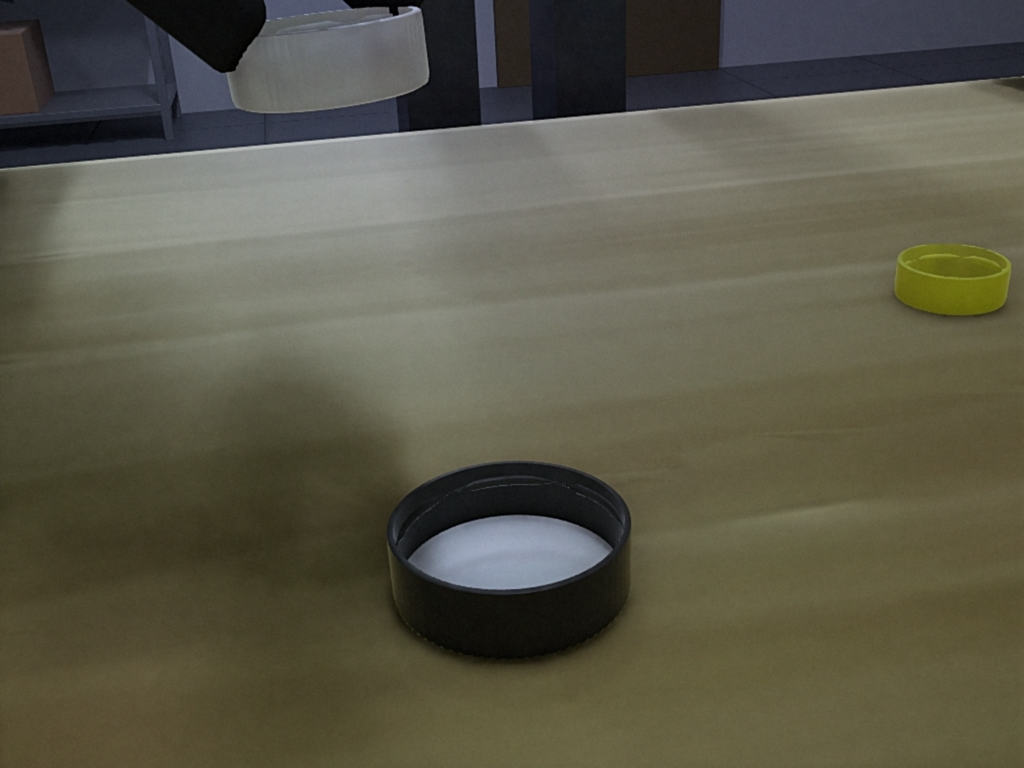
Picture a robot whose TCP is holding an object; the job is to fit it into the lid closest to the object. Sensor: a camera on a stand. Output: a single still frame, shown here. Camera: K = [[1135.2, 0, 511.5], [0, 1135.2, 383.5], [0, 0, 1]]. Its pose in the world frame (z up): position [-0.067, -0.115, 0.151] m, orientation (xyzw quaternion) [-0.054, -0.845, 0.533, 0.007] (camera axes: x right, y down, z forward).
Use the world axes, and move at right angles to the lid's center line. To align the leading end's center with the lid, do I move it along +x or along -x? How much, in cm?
-x, 2.29 cm
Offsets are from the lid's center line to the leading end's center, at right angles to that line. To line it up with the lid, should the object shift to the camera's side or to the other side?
the camera's side
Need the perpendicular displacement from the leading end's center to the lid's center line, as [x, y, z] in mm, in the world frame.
[-22.9, 8.6, 0.0]
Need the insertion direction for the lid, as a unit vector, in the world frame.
[0.00, 0.00, -1.00]
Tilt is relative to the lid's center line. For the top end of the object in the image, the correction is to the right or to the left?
right
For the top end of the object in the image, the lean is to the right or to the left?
left
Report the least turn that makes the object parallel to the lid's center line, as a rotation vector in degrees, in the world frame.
[-3, -3, 0]
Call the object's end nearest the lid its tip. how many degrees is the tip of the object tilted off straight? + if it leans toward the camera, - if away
+3°
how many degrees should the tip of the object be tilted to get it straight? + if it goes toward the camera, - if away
-3°
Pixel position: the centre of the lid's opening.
(508, 520)
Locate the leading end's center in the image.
(332, 94)
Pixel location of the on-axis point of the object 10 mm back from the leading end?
(321, 26)
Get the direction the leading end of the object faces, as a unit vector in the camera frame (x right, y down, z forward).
[0.10, 0.91, 0.40]
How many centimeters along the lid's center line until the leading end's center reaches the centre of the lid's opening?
7.44 cm
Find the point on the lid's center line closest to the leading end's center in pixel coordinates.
(485, 95)
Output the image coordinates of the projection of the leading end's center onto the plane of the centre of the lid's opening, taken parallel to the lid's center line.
(379, 506)
